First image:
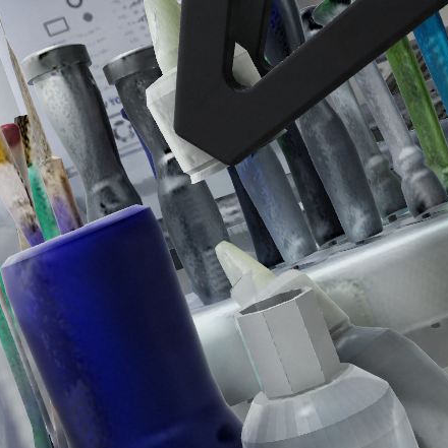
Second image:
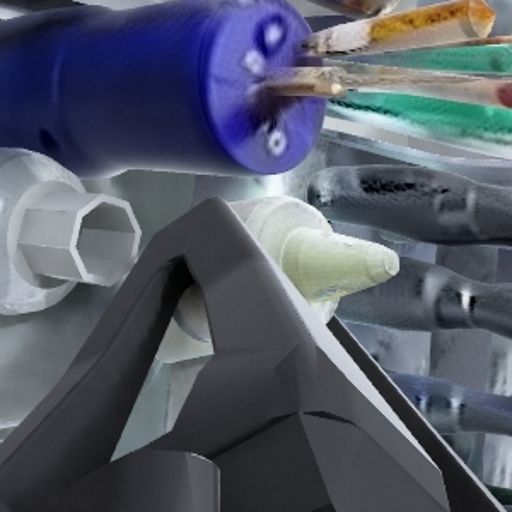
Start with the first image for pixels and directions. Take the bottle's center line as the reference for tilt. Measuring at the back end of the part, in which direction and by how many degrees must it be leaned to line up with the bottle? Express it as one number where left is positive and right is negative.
-8°

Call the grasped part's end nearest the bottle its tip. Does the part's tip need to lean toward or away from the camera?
It needs to lean toward the camera.

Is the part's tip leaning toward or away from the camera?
It's leaning away from the camera.

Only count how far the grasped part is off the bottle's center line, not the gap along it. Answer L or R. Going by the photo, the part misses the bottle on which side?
R
